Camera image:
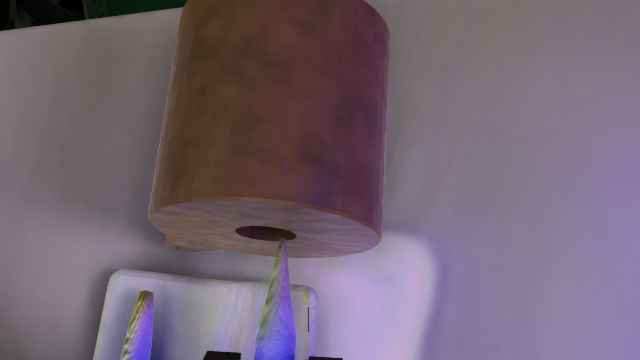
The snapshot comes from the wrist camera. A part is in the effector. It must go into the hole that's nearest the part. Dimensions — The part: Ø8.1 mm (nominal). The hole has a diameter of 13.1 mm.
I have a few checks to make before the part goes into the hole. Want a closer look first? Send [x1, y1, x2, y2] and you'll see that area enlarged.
[180, 160, 380, 360]
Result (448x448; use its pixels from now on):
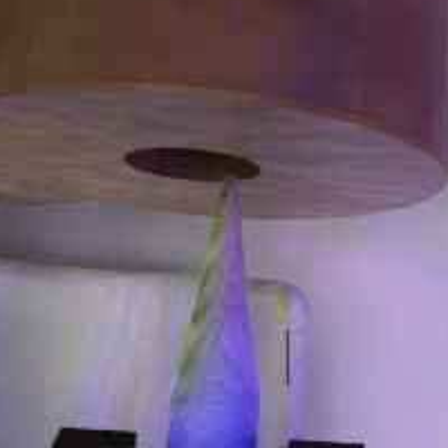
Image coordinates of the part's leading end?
[231, 176]
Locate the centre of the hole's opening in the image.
[192, 165]
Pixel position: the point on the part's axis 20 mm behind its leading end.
[215, 391]
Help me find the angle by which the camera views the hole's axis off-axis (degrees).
77°
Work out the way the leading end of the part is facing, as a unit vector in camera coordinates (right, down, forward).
[0.05, -0.93, 0.37]
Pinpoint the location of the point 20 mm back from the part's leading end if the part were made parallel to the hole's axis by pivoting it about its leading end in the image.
[210, 392]
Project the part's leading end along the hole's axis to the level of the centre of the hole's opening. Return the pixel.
[231, 166]
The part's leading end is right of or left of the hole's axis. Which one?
right
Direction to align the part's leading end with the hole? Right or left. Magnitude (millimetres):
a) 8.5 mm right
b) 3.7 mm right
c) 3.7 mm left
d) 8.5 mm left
c
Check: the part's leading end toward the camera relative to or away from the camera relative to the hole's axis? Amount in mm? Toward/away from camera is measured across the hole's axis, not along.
toward, 1.1 mm
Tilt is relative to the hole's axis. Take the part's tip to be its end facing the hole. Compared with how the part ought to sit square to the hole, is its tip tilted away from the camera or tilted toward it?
Away from the camera
